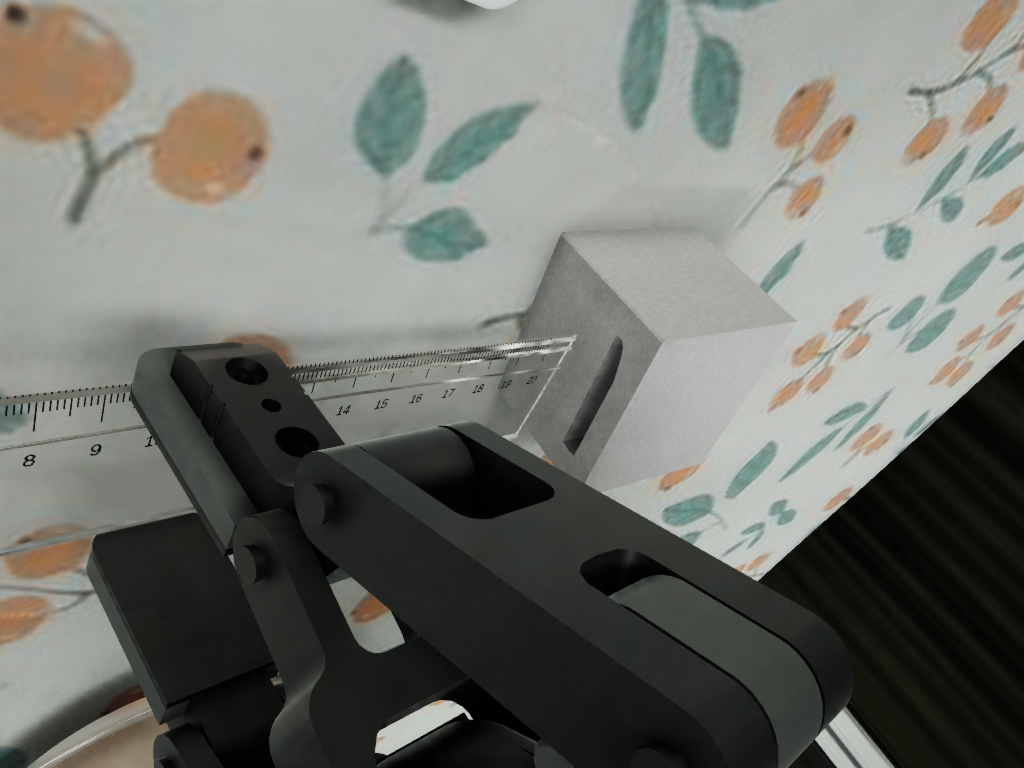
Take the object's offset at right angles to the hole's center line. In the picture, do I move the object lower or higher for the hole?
Move it lower in the picture.
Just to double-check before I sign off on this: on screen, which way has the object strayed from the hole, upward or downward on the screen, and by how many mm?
Upward, 5 mm
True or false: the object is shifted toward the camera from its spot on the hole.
False
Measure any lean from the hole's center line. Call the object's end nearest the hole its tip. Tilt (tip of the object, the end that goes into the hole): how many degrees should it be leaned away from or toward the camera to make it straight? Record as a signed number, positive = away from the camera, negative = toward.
-12°
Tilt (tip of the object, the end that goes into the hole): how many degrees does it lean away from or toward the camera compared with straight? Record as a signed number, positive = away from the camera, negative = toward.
12°
